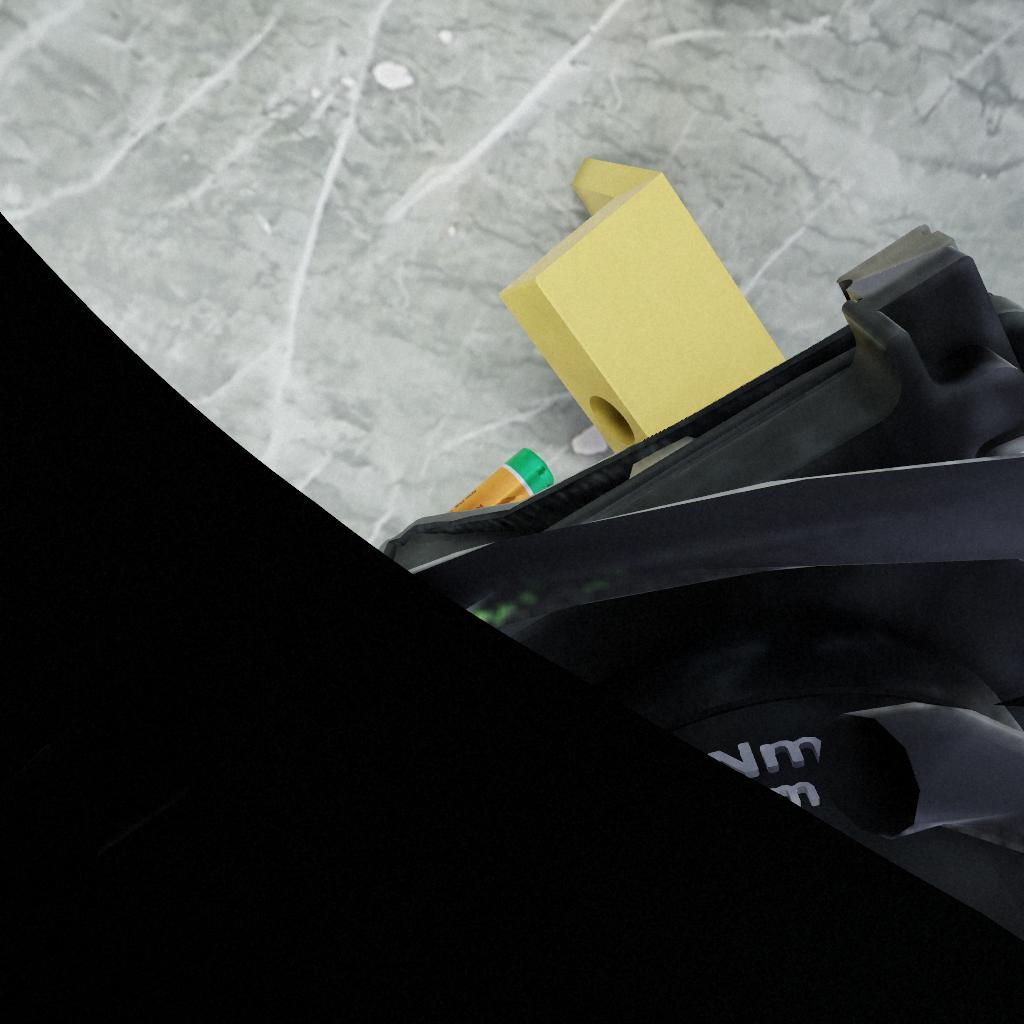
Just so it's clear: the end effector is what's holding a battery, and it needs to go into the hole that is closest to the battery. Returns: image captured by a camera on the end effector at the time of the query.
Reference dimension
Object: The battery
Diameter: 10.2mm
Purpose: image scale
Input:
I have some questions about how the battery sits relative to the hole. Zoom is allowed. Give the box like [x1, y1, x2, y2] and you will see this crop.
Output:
[460, 330, 660, 530]
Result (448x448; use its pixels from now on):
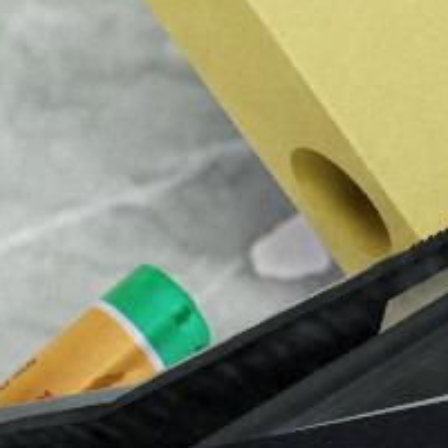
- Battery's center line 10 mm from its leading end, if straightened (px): [107, 364]
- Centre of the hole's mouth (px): [340, 203]
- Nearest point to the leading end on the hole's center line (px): [215, 315]

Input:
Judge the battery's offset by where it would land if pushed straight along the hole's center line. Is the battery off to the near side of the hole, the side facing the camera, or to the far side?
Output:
far

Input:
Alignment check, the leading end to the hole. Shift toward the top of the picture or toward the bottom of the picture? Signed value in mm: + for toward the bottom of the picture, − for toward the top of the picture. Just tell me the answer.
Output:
+3
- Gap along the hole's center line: 16 mm
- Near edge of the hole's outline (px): [359, 186]
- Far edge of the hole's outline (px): [322, 218]
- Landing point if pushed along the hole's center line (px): [309, 185]

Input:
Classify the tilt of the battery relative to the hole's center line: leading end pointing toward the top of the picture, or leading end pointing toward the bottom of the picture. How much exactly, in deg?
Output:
Down, 0.8°
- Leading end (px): [185, 295]
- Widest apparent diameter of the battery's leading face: 108 px
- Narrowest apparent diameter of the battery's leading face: 28 px
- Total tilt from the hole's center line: 0.9°
